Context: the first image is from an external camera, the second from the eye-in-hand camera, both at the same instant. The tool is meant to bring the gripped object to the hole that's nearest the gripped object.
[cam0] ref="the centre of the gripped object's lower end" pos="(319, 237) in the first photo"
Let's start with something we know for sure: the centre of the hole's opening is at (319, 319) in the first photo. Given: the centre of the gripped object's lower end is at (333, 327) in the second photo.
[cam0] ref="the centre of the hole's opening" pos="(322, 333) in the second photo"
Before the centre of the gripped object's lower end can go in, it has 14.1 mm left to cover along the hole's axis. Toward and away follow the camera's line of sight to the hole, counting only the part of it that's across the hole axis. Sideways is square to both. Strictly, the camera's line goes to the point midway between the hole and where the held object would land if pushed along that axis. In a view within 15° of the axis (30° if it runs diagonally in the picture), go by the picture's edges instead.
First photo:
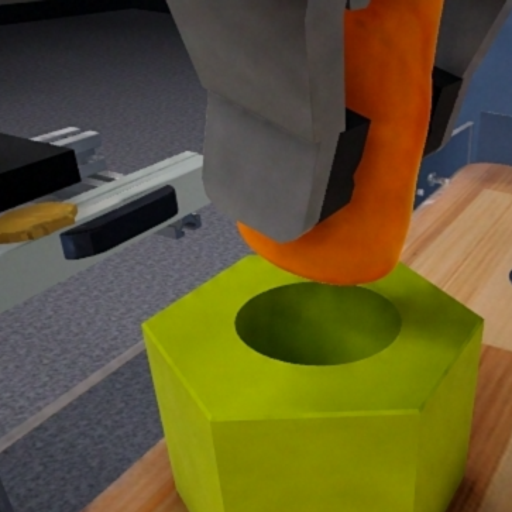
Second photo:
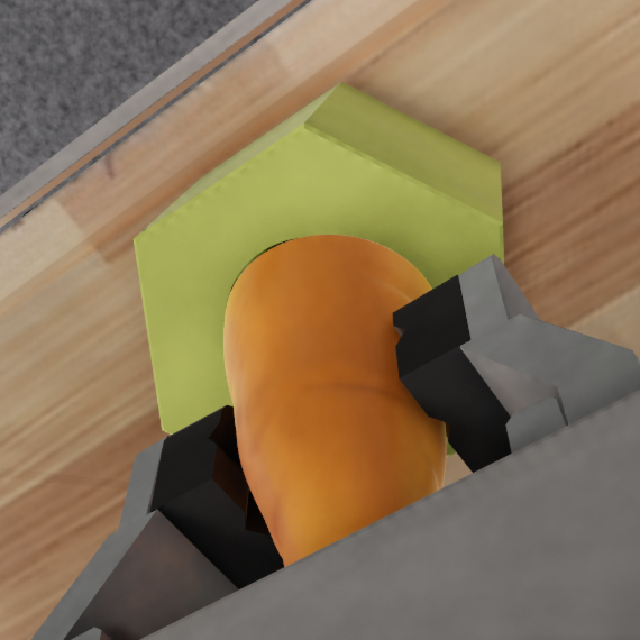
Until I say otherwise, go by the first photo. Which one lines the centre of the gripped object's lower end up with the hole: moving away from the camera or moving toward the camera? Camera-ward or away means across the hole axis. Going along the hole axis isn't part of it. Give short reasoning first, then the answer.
The first photo: leading end at (319, 237), hole at (319, 319)
The second photo: leading end at (333, 327), hole at (322, 333)
Let g be the gap along the axis, d the offset away from the first photo's camera, and s the offset to the right in the first photo
s ≈ 0.7 mm
In the first photo it looks 15.9 mm out along the axis: 0.85 g + 0.53 d = 15.9
In the second photo it looks -1.4 mm out along the axis: 0.38 g - 0.92 d + 0.05 s = -1.4
Solving: g = 14.1 mm, d = 7.4 mm
Final answer: toward
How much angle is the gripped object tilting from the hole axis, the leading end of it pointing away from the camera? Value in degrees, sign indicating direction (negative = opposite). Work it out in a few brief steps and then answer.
If it were straight, the gripped object would be seen about 65° from end-on
It's seen about 58° from end-on
Its rear end leans 65 - 58 = 7° toward the camera, so its leading end points away from the camera
Final answer: 7
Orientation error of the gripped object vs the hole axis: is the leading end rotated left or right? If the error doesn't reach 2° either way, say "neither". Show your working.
Leading end at (319, 237)
30 mm back along its center line: (355, 88)
If it were straight, that would be at (314, 75)
The difference has a component of 39.6 px right
At about 6.01 px/mm, that's 39.6 / 6.01 = 6.6 mm
Its rear end leans asin(6.6 / 30) = 13° that way, so its leading end points left
Final answer: left
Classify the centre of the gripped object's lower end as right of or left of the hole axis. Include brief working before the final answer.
Leading end at (319, 237), hole at (319, 319)
Gap along the axis ≈ 14.1 mm
Pushed straight in, it lands at (322, 300)
Its miss has a component of 3.3 px right
Scale that way ≈ 5.03 px/mm
Offset = 3.3 / 5.03 = 0.7 mm
Final answer: right
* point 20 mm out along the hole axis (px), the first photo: (316, 225)
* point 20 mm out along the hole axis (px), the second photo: (302, 383)
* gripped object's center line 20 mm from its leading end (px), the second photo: (335, 412)
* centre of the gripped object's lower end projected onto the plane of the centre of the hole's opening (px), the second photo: (345, 295)
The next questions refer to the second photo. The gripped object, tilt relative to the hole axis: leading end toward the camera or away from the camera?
toward
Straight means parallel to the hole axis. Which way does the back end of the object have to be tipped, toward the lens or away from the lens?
Toward the lens
